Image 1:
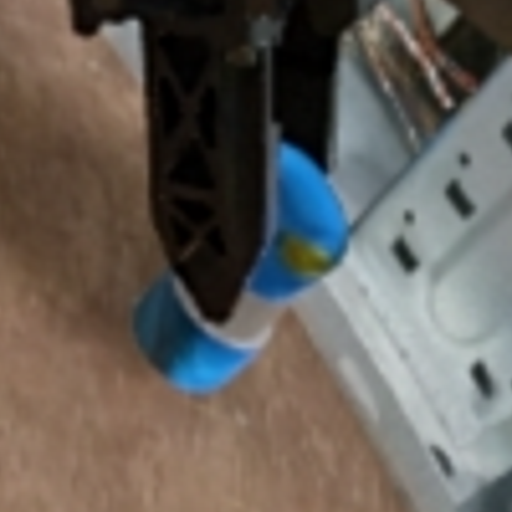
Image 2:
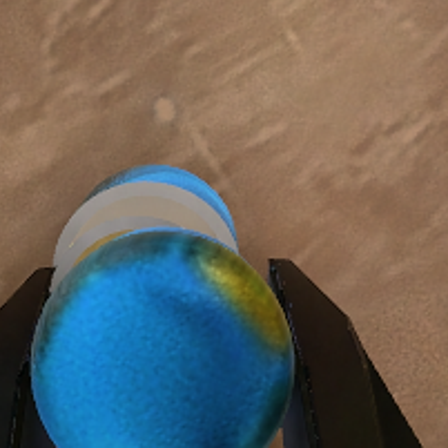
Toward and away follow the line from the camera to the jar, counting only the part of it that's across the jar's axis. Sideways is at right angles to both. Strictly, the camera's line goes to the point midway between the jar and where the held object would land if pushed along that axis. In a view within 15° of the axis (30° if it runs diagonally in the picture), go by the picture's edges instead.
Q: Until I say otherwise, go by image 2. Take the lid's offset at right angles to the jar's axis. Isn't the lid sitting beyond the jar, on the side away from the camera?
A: Yes
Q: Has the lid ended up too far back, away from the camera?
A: Yes
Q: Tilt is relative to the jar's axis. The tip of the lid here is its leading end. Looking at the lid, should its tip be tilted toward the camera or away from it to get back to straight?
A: toward
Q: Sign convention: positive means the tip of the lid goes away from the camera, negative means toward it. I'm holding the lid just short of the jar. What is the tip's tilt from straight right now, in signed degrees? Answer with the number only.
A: 10.0
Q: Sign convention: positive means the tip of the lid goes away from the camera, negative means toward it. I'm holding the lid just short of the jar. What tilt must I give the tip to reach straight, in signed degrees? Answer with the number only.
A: -10.0
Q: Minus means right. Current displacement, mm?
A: -5 mm
